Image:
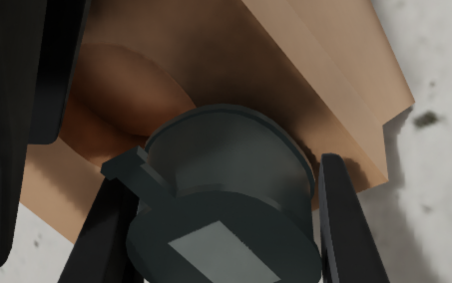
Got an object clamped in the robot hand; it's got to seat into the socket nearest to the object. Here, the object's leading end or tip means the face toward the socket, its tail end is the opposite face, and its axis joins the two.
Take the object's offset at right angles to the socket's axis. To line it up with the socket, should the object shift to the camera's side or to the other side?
the camera's side
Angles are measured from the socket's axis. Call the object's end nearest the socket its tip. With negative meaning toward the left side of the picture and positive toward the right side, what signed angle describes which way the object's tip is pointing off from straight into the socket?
-3°
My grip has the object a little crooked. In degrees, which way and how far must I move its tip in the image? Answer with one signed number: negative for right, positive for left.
-3°
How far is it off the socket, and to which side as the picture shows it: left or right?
22.8 mm to the right
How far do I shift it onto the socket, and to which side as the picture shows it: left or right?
22.8 mm to the left
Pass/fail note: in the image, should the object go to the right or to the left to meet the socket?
To the left
